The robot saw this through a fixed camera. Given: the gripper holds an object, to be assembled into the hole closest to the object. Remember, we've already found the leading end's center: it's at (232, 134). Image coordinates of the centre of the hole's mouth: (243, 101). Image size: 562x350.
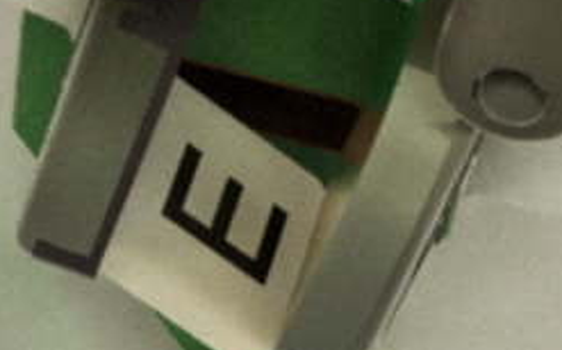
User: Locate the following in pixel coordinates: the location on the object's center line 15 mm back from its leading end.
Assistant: (185, 268)
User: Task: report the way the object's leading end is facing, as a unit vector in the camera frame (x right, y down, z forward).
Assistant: [0.21, -0.75, 0.63]
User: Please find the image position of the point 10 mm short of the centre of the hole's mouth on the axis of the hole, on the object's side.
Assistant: (215, 187)
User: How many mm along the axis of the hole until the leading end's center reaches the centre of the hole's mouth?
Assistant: 3.9 mm
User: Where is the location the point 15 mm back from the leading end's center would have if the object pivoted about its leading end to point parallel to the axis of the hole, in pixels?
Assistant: (190, 266)
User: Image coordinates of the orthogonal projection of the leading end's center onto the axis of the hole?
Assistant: (232, 135)
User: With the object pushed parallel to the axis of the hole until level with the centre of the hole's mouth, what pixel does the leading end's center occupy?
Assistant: (243, 100)
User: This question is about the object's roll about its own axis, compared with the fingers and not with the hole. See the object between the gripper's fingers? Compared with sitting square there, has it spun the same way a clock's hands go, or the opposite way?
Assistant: It has spun the same way as a clock's hands, by 23°.
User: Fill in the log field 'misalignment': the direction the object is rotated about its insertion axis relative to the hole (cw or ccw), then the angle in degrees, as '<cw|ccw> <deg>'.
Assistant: cw 32
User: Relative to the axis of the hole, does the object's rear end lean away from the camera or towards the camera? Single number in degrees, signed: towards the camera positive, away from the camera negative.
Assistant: -1
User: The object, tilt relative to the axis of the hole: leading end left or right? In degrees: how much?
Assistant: Right, 1°
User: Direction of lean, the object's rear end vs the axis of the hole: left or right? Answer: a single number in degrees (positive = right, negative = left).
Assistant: -1
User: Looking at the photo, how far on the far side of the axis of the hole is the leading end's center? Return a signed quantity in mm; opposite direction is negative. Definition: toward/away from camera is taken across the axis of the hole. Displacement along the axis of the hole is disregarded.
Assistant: -0.1
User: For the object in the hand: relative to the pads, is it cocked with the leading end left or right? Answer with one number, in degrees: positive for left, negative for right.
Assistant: 0
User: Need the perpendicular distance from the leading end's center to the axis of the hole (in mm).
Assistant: 0.1 mm
